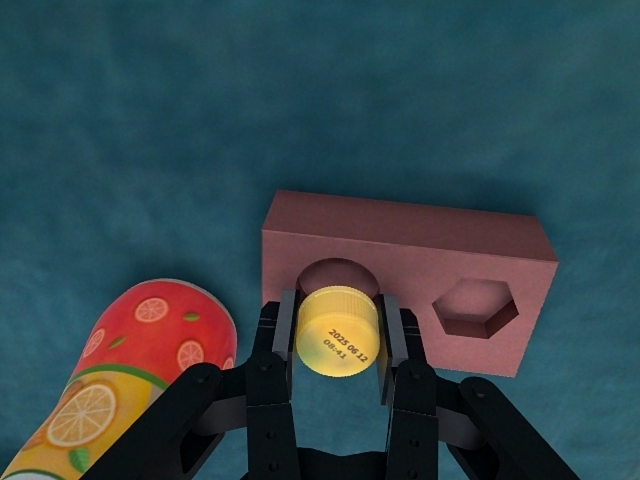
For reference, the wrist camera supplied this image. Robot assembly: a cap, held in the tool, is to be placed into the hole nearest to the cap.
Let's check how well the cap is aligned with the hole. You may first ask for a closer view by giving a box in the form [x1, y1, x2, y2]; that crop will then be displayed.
[260, 180, 450, 370]
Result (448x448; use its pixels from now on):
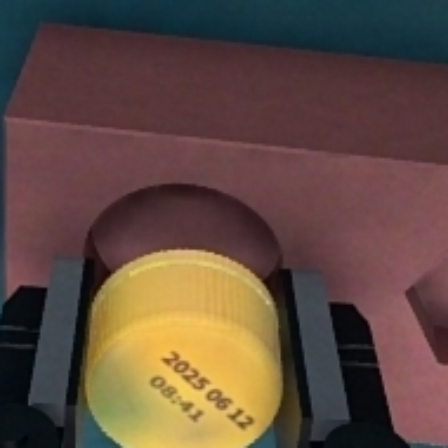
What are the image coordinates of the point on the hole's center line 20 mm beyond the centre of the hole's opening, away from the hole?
[172, 346]
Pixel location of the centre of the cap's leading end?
[183, 325]
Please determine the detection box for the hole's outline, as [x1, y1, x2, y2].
[82, 183, 283, 342]
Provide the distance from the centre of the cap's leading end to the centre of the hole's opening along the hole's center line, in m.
0.0129
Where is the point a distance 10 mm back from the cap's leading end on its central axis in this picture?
[183, 366]
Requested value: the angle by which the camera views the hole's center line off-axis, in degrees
38.7
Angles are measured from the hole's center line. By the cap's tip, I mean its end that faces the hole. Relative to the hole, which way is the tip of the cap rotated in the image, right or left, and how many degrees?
Left, 4.6 degrees
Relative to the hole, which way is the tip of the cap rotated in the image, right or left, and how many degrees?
Left, 4.6 degrees
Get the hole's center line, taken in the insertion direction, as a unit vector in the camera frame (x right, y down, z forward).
[0.11, -0.54, 0.84]
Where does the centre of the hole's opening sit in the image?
[182, 266]
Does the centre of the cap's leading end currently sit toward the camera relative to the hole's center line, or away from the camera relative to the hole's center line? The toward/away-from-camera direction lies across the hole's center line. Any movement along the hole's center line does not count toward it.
Away
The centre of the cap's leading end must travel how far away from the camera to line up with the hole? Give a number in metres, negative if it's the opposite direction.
-0.0017
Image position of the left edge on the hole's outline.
[82, 253]
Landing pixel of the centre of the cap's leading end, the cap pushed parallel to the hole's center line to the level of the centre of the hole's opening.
[189, 275]
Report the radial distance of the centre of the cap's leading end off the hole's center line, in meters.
0.0022
